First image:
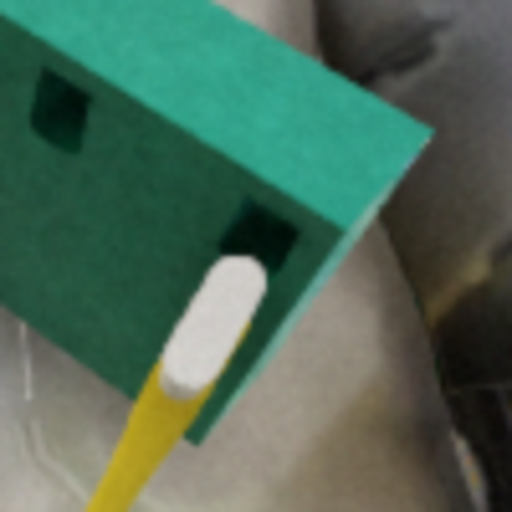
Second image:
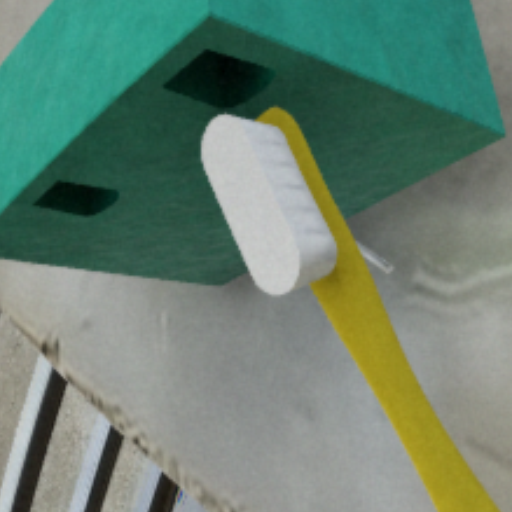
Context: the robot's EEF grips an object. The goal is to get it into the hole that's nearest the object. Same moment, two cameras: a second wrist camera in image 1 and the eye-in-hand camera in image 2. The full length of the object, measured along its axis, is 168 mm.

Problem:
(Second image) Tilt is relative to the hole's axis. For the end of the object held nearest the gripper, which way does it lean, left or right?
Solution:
right
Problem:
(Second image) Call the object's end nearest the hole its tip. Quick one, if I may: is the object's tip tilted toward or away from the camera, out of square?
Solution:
Toward
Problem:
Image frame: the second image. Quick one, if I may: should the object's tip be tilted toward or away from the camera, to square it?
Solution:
Away
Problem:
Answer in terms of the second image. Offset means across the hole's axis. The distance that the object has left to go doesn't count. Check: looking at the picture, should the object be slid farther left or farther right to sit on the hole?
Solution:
Farther left
